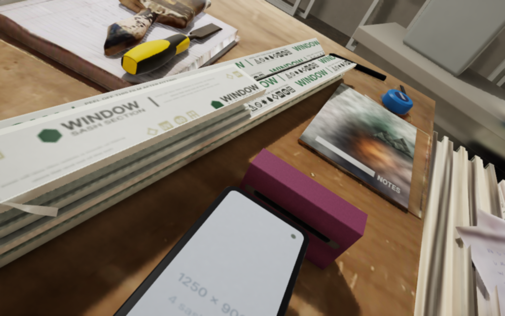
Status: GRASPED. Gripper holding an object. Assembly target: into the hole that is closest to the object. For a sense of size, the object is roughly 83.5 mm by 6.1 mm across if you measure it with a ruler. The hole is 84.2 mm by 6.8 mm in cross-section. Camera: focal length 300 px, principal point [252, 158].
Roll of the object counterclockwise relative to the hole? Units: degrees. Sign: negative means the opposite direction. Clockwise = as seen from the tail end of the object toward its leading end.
0
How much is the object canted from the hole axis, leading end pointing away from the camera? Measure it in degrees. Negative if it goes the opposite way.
7
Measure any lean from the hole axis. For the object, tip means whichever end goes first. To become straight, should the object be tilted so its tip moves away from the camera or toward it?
It should be tilted so its tip moves toward the camera.
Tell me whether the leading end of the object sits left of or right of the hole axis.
Left
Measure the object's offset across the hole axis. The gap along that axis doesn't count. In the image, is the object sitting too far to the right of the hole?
No
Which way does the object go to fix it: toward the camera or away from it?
Away from the camera, 15.8 mm.
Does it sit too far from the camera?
No.
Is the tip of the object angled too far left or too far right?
Too far left
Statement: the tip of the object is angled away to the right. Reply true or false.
false
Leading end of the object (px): [269, 209]
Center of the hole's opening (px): [290, 216]
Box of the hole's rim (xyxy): [252, 189, 331, 243]
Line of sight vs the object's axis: 41°
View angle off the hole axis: 47°
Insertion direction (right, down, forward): [0.44, -0.51, 0.74]
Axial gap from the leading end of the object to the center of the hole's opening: 20.7 mm
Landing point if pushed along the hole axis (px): [278, 195]
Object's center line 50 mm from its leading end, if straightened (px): [243, 252]
